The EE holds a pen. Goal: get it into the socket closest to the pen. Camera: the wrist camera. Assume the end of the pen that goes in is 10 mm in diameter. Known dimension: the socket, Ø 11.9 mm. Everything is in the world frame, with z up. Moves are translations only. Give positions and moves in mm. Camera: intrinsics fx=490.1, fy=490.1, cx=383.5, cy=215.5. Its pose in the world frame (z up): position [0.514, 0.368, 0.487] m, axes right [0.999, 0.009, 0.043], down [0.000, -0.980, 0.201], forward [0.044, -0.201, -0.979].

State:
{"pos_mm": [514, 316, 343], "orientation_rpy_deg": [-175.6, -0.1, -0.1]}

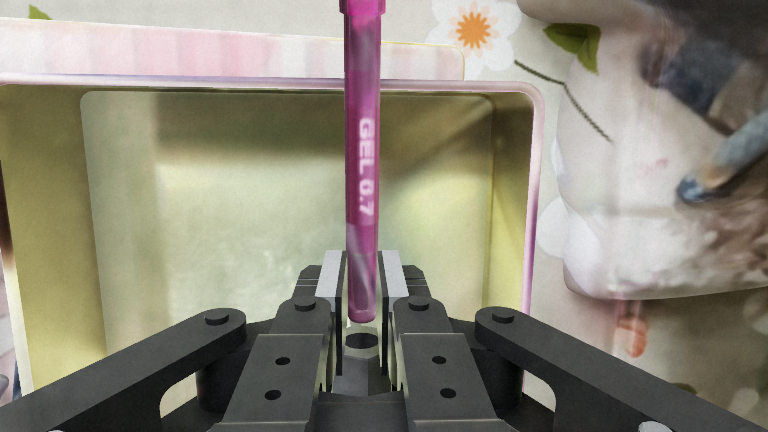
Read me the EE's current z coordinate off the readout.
343
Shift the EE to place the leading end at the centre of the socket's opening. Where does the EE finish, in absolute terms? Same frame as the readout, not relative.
[514, 309, 345]
